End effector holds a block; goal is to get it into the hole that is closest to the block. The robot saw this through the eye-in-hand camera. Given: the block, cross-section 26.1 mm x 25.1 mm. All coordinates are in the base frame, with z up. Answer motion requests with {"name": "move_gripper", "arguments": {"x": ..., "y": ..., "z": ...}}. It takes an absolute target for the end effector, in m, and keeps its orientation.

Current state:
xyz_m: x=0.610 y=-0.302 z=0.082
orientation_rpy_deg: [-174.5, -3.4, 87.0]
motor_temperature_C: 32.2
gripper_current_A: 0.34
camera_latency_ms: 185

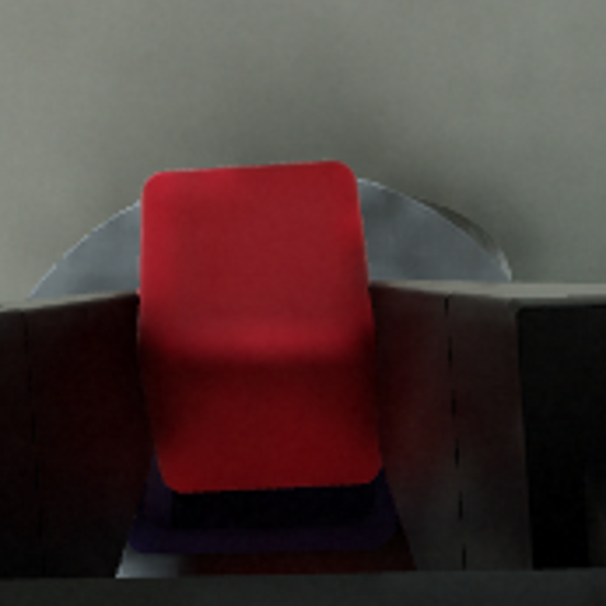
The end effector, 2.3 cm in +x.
{"name": "move_gripper", "arguments": {"x": 0.633, "y": -0.302, "z": 0.082}}
